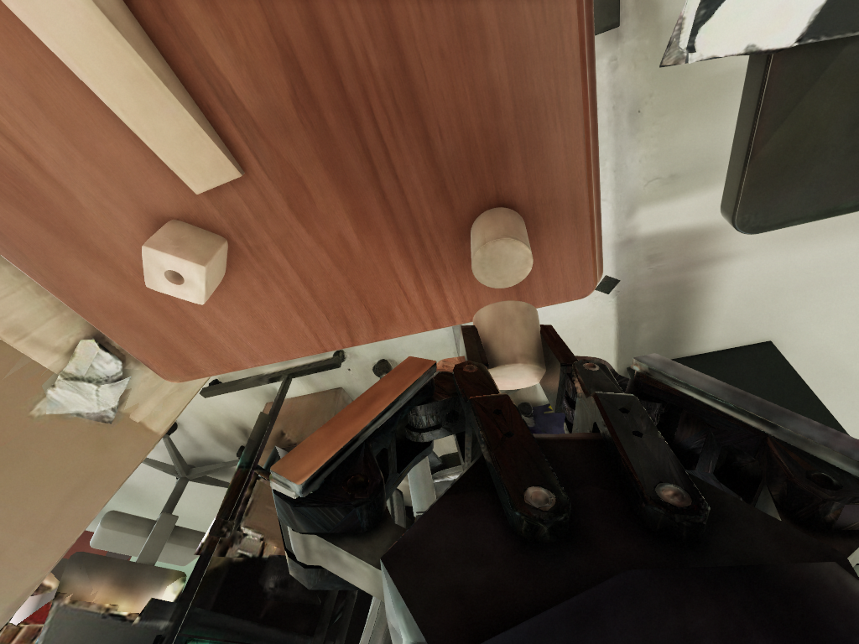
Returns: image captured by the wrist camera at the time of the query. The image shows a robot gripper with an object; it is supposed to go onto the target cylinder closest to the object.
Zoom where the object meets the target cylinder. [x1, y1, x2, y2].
[380, 150, 630, 400]
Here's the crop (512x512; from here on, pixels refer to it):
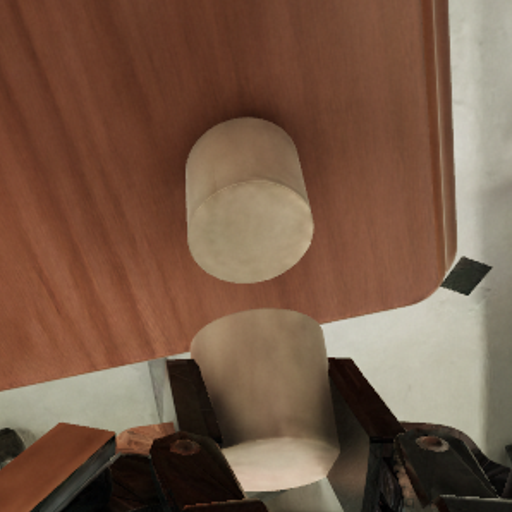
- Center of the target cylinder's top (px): (249, 235)
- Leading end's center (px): (255, 343)
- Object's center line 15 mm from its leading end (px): (263, 404)
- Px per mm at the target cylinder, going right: 4.4
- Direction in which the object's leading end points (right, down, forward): [-0.01, -0.86, 0.50]

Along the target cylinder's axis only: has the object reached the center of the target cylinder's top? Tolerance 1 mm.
No
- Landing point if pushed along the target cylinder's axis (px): (246, 277)

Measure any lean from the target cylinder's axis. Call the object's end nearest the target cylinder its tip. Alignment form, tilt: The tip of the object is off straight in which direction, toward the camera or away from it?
The tip is off straight by 17° toward the camera.

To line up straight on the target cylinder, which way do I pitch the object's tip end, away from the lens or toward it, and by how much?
Away from the lens, 17°

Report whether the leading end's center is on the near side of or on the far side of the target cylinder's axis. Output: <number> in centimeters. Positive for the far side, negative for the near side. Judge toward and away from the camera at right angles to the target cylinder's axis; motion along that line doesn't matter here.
1.21

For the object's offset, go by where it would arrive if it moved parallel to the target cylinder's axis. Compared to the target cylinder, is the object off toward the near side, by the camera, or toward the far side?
Toward the far side, 12.1 mm.
